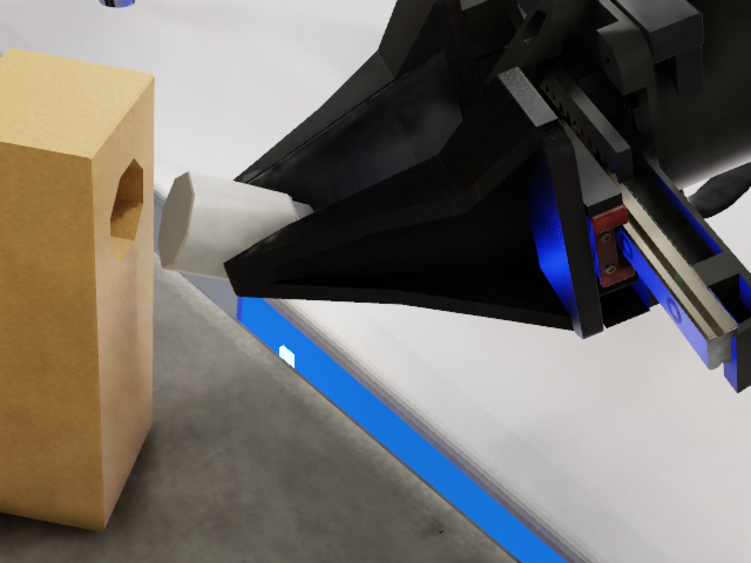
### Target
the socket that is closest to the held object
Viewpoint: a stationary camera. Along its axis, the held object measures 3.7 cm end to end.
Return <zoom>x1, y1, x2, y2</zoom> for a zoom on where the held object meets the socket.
<zoom>0, 100, 250, 350</zoom>
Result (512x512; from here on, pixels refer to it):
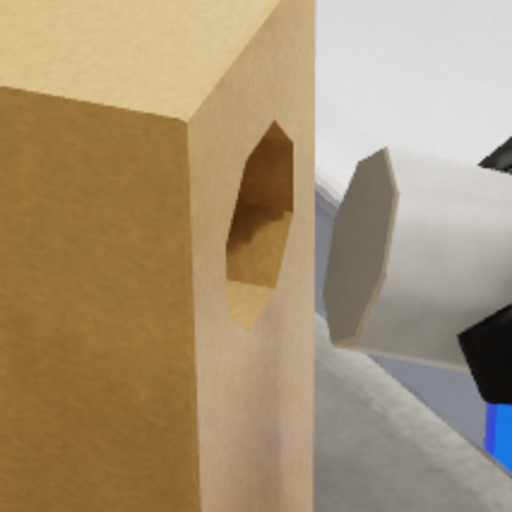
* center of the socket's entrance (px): [261, 227]
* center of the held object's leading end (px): [356, 245]
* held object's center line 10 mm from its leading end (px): [438, 263]
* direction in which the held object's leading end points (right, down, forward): [-0.86, -0.18, -0.48]
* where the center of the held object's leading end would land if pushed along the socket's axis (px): [260, 227]
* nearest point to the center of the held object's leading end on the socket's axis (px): [357, 245]
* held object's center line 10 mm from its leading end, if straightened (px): [442, 261]

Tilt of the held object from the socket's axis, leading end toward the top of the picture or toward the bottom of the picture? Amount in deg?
2° up

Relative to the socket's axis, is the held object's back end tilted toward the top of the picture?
no

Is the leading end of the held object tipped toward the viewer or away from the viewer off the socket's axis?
toward
